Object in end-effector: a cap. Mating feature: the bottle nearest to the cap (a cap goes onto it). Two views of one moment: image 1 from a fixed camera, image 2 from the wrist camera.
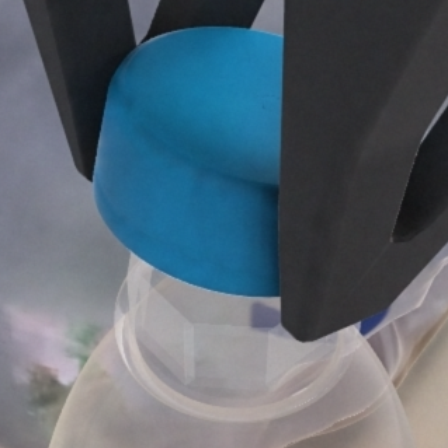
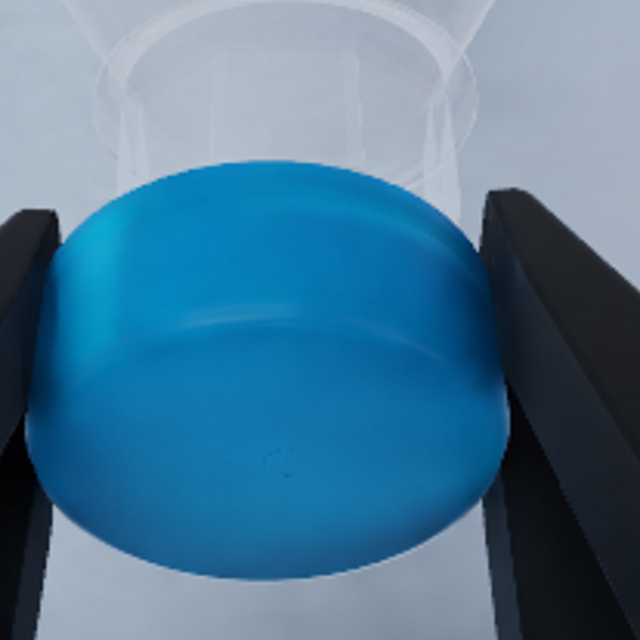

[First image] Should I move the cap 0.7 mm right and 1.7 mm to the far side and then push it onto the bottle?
No. That move goes the wrong way. Tilt the cap's back end 10° left and 9° to the near side, pivoting on its leading end. Move the cap 0.7 mm right and 1.7 mm to the near side. Then push it straight on.
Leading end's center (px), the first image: (233, 202)
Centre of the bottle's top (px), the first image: (238, 250)
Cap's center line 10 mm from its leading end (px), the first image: (251, 132)
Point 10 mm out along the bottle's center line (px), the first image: (240, 192)
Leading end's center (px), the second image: (265, 317)
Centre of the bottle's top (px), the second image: (288, 248)
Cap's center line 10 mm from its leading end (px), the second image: (267, 421)
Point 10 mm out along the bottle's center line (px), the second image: (291, 363)
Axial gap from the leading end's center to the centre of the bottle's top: 6.4 mm
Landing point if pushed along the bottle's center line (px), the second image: (264, 244)
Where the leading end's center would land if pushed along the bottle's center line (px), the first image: (232, 239)
